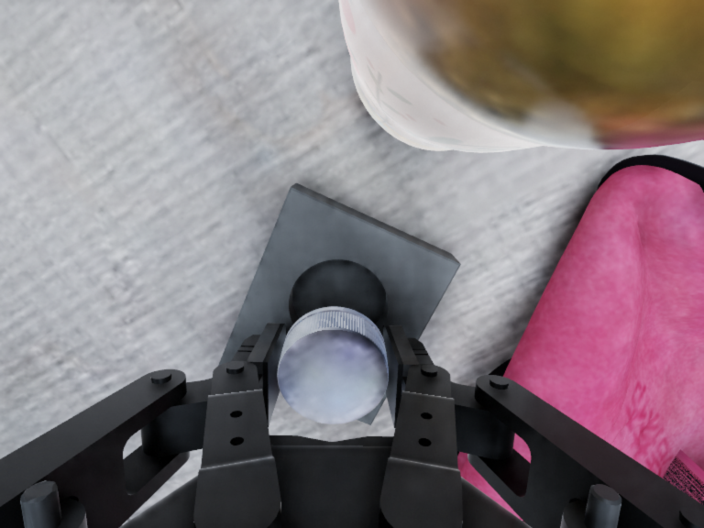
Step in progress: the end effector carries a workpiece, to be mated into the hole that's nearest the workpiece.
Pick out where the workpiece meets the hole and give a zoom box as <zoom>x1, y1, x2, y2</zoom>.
<zoom>180, 200, 450, 470</zoom>
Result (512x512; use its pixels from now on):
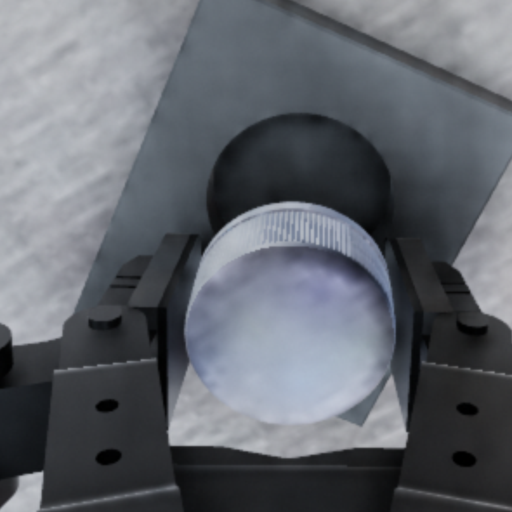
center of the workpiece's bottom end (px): [293, 290]
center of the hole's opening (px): [300, 203]
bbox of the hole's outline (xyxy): [206, 113, 394, 286]
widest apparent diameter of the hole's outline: 188 px
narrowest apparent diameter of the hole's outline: 173 px
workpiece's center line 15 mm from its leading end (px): [290, 331]
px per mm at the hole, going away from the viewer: 4.3
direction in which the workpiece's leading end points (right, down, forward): [-0.01, -0.30, 0.95]
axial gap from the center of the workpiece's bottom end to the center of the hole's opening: 12.3 mm
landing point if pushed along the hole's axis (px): [295, 262]
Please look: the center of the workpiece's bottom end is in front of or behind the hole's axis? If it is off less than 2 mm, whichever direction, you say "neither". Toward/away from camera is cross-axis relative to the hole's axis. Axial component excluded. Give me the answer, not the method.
behind
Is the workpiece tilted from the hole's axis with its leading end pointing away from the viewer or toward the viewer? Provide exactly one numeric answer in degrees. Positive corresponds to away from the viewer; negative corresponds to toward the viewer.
-1
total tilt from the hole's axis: 1°
